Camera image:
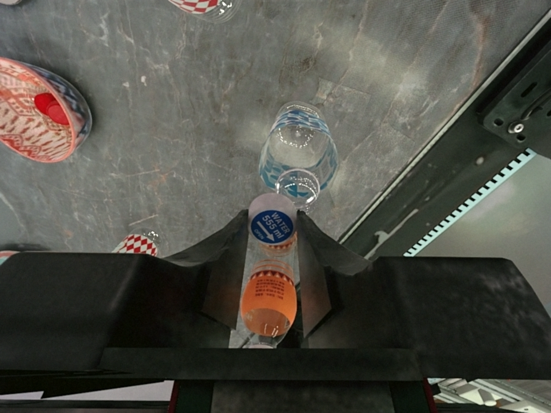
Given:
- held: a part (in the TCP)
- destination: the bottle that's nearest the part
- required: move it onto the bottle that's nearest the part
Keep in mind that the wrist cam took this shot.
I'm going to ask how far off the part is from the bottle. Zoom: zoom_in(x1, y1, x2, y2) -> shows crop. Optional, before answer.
zoom_in(200, 140, 330, 270)
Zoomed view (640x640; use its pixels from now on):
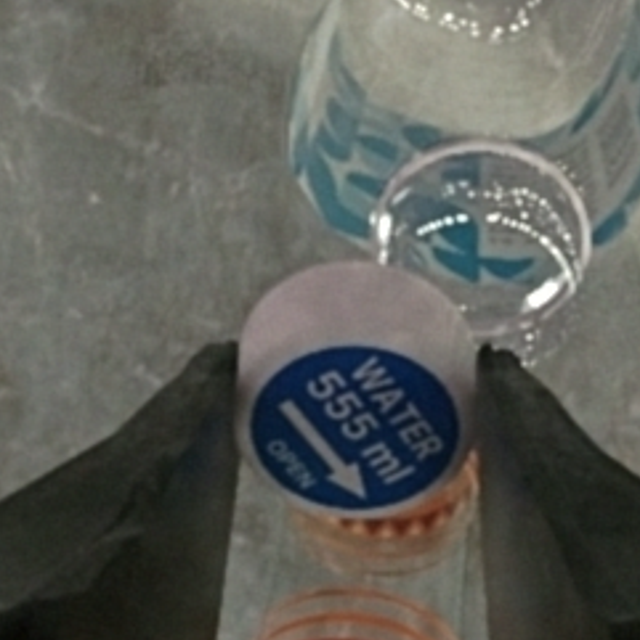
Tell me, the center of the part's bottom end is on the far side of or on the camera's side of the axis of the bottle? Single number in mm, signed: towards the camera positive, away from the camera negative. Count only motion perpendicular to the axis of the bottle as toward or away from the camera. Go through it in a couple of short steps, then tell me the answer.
Leading end at [357, 361], bottle at [478, 297]
Gap along the axis ≈ 2.3 mm
Pushed straight on, it lands at [358, 351]
Its miss has a component of 66.8 px away from the camera
Scale that way ≈ 6.58 px/mm
Offset = 66.8 / 6.58 = 10.2 mm
=> -10.2
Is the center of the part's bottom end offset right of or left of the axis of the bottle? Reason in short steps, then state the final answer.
Leading end at [357, 361], bottle at [478, 297]
Gap along the axis ≈ 2.3 mm
Pushed straight on, it lands at [358, 351]
Its miss has a component of 113.3 px left
Scale that way ≈ 7.81 px/mm
Offset = 113.3 / 7.81 = 14.5 mm
=> left
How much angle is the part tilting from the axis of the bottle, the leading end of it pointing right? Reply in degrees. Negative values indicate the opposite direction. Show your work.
Leading end at [357, 361]
10 mm back along its center line: [355, 407]
If it were straight, that would be at [348, 407]
The difference has a component of 6.9 px right
At about 8.21 px/mm, that's 6.9 / 8.21 = 0.8 mm
Its back end leans asin(0.8 / 10) = 5° that way, so its leading end points left
=> -5
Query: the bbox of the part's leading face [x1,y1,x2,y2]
[239, 259, 473, 452]
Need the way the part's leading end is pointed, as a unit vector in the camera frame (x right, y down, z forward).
[0.01, -0.54, 0.84]
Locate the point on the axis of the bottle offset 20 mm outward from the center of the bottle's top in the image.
[476, 388]
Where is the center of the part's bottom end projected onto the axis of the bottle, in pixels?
[478, 306]
